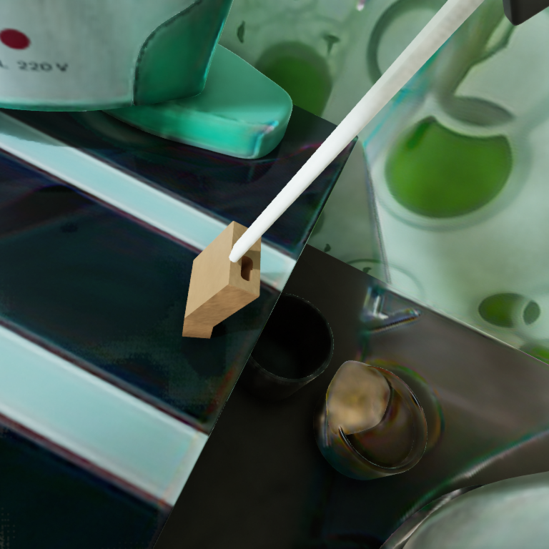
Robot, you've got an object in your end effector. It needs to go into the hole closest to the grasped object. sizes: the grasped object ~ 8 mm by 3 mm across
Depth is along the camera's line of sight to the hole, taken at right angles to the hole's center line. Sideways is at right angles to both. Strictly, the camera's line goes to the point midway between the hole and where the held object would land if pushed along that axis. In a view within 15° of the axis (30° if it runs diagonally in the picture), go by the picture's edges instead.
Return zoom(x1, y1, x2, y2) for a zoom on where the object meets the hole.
zoom(190, 170, 320, 300)
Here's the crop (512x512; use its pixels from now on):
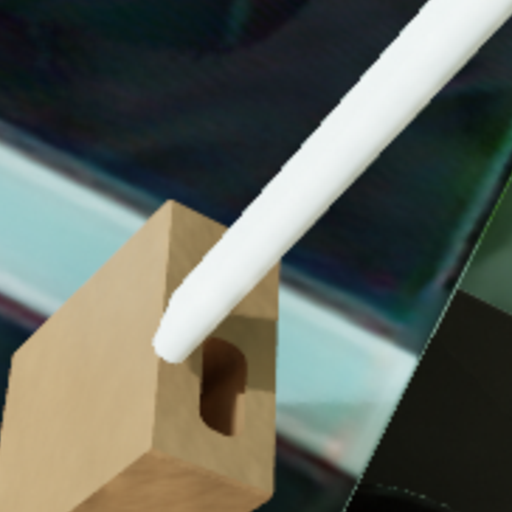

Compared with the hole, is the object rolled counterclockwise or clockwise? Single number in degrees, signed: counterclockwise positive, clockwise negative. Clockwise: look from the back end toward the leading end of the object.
-15

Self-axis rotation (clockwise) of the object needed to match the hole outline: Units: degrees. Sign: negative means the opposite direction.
-15

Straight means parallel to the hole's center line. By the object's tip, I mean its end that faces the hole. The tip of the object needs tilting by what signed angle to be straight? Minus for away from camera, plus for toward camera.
+3°

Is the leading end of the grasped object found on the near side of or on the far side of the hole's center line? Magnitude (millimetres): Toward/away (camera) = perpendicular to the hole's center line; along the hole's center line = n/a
1.9 mm to the near side

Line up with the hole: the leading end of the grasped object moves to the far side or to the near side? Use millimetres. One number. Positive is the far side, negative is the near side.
1.9

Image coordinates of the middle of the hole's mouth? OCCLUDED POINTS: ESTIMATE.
(223, 386)

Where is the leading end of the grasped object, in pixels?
(179, 325)

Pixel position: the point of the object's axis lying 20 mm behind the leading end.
(306, 185)

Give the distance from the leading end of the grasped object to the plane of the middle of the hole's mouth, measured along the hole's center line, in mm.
2.4

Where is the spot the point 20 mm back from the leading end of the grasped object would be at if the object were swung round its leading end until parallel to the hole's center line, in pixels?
(327, 197)

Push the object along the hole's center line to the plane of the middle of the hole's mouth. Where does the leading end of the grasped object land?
(163, 338)
